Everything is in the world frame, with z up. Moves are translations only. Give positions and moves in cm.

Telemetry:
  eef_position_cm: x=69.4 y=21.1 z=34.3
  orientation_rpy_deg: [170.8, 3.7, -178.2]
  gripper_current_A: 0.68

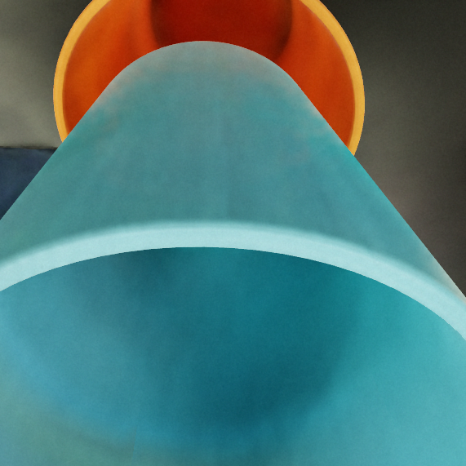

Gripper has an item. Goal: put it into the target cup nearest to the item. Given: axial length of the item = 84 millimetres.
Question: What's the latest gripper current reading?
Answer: 0.68 A
